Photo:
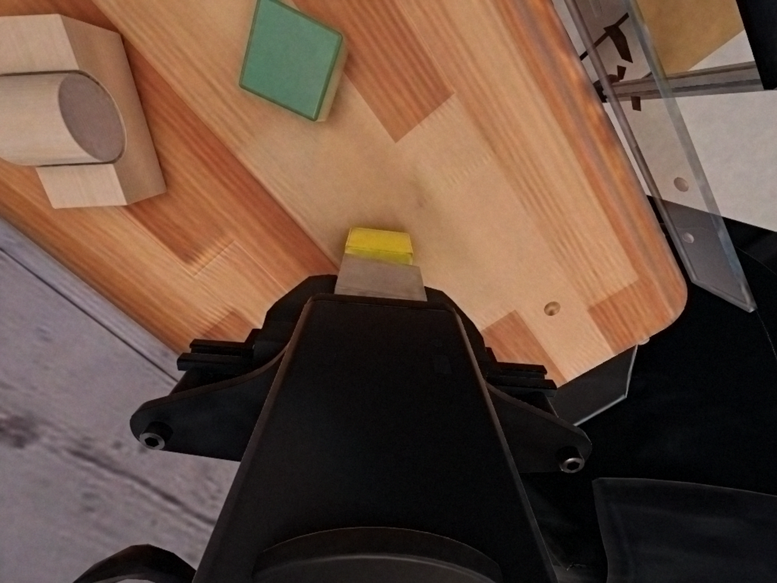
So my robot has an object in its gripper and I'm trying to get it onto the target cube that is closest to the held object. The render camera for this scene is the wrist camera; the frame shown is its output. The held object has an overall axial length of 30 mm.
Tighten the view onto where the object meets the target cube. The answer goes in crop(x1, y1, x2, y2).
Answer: crop(320, 180, 470, 330)
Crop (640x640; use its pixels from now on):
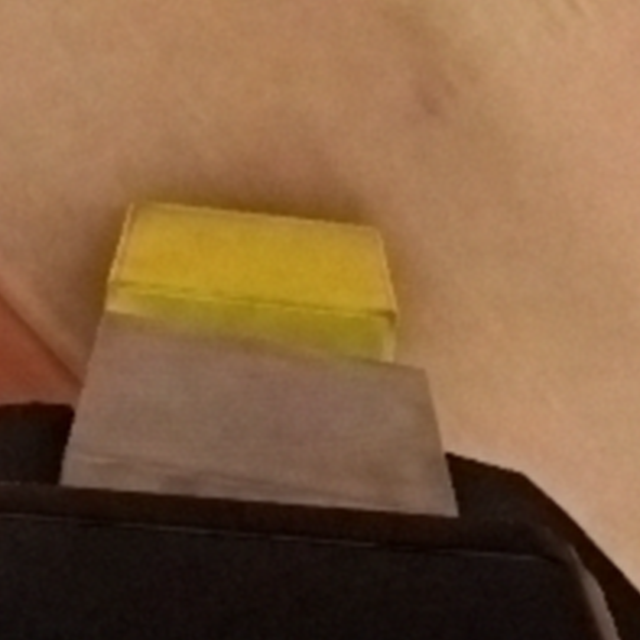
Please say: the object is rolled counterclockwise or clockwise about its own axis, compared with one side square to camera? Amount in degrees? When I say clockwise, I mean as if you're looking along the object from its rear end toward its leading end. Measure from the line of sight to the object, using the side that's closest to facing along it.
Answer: 8° clockwise
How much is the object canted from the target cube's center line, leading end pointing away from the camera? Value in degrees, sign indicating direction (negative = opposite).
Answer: -1
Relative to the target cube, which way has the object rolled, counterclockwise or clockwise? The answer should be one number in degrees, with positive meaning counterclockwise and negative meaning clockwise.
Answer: -5
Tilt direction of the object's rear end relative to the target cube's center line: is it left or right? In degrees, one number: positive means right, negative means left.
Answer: 0
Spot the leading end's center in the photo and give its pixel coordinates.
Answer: (237, 475)
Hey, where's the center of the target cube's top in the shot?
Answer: (239, 428)
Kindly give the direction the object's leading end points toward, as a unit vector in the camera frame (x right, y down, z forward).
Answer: [-0.01, -0.46, 0.89]
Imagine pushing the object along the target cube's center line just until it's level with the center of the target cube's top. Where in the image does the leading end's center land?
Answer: (239, 425)
